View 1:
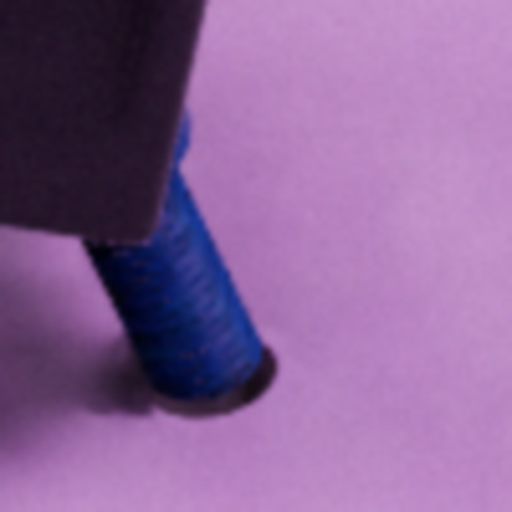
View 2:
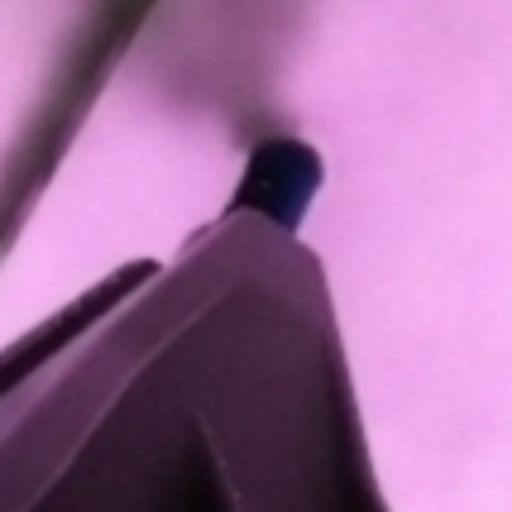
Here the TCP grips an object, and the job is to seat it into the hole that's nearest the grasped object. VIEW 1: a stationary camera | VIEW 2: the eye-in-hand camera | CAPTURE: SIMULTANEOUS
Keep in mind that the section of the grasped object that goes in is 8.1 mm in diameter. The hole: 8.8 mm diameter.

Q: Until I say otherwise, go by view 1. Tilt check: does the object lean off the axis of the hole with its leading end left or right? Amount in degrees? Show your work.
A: Leading end at (206, 363)
10 mm back along its center line: (157, 261)
If it were straight, that would be at (180, 249)
The difference has a component of 24.8 px left
At about 14.78 px/mm, that's 24.8 / 14.78 = 1.7 mm
Its back end leans asin(1.7 / 10) = 10° that way, so its leading end points right
=> right, 10°
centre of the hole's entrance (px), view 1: (211, 374)
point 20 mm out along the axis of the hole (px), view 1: (158, 144)
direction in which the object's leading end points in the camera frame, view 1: [0.29, 0.74, 0.61]
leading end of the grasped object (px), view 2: (284, 173)
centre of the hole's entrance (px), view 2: (284, 170)
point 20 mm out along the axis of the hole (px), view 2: (269, 278)
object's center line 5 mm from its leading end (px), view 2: (273, 195)
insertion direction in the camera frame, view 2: [0.12, -0.56, 0.82]
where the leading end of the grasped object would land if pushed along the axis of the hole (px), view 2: (284, 168)
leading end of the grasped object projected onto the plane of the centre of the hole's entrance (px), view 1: (209, 373)
